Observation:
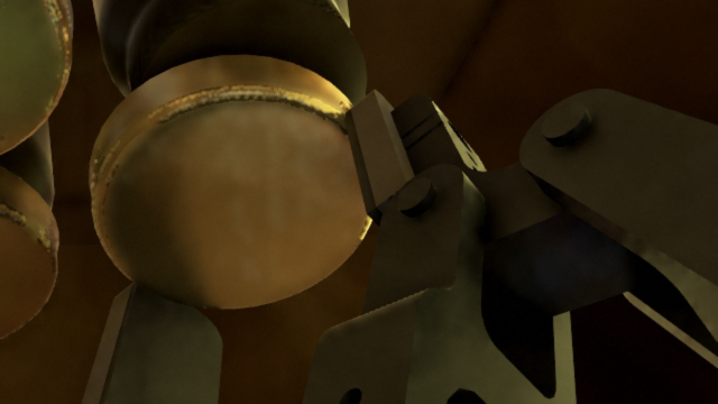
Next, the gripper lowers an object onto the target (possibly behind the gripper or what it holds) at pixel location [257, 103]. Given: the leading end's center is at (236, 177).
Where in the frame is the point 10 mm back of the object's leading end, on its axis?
(242, 211)

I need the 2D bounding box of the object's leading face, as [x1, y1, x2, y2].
[89, 52, 369, 277]

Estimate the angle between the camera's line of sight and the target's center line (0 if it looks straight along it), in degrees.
40

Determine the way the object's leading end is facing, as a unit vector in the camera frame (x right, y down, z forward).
[-0.24, -0.62, 0.75]

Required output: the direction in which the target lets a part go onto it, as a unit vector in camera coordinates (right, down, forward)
[-0.33, -0.69, 0.64]

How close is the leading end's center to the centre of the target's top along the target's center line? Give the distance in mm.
8 mm

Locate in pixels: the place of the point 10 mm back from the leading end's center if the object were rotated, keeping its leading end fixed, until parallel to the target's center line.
(248, 215)

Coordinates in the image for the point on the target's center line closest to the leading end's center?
(268, 130)

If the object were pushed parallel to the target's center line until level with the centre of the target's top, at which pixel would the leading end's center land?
(227, 149)

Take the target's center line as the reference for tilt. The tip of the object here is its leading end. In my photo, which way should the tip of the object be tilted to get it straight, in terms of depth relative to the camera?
Toward the camera

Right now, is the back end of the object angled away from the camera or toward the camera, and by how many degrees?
Toward the camera, 8 degrees

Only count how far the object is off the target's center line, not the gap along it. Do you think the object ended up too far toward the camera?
No

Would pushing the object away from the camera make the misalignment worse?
Yes

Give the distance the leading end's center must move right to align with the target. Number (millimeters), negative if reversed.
8

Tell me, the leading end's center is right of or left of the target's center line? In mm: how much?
8 mm left
